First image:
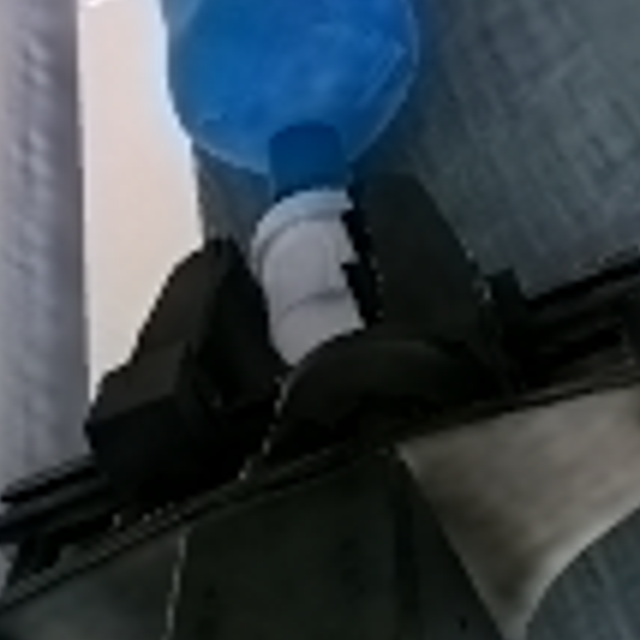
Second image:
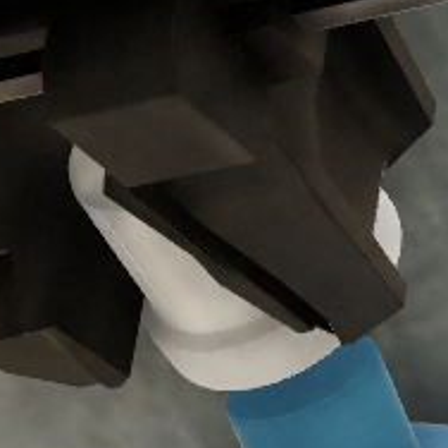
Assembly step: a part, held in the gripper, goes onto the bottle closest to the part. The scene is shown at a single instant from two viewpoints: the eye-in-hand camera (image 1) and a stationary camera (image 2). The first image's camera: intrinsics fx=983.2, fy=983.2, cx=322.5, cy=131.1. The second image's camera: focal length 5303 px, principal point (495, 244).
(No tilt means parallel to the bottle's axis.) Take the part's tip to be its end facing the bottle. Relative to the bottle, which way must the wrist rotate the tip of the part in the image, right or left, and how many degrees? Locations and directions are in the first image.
Left, 3 degrees

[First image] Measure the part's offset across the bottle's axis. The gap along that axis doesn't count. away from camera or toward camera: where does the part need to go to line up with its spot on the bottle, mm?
toward camera, 2.6 mm

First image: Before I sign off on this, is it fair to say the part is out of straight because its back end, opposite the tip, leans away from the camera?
No
